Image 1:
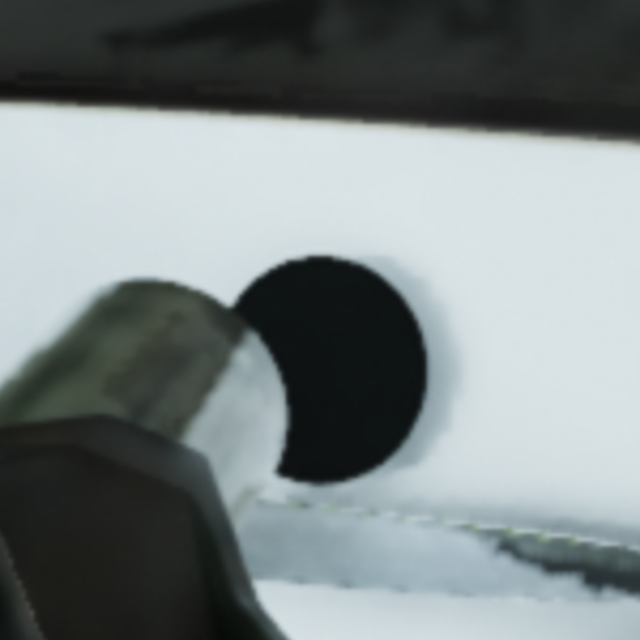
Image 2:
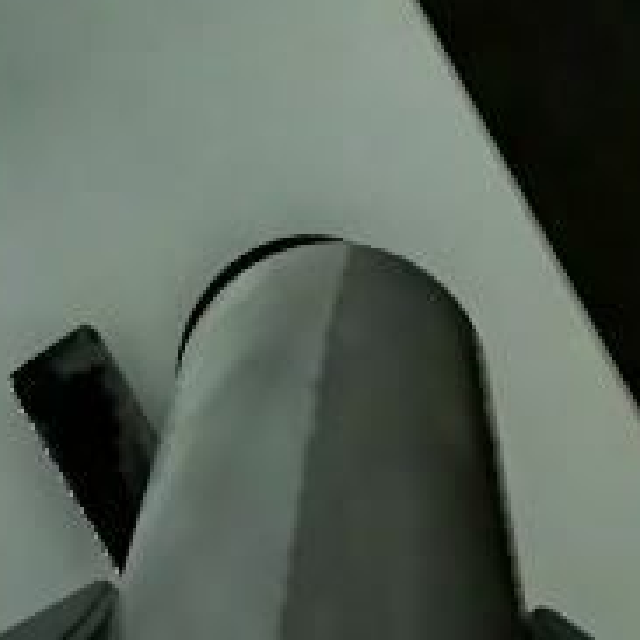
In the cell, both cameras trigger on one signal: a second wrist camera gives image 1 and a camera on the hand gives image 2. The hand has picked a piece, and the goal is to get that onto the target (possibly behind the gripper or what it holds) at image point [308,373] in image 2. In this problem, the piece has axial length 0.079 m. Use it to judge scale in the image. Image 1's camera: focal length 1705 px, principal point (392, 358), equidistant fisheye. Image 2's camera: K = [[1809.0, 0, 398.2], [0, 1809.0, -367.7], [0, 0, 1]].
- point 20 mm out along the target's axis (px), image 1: (259, 372)
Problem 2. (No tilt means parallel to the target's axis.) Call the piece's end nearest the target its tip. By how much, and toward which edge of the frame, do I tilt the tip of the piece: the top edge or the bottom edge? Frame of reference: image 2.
18.3° toward the bottom edge
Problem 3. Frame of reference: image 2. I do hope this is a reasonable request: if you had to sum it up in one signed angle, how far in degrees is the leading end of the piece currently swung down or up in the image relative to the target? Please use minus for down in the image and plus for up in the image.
+18.3°
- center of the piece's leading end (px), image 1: (157, 406)
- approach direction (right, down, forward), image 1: [0.34, 0.00, 0.94]
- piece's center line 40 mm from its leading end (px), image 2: (322, 609)
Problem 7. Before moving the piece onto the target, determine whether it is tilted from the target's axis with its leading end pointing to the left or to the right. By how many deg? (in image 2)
right, 10.9°
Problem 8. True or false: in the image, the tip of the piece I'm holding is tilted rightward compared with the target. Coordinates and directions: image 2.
True
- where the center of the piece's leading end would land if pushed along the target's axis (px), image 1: (298, 397)
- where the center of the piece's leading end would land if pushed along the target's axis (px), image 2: (270, 373)
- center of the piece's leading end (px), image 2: (334, 400)
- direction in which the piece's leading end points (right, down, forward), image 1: [0.18, -0.34, 0.92]
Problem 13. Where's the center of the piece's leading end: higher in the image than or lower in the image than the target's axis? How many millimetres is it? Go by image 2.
higher, 0.1 mm
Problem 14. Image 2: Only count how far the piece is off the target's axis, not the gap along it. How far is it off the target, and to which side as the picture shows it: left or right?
4.8 mm to the left
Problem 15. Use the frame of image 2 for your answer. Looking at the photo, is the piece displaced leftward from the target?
Yes
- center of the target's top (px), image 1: (317, 370)
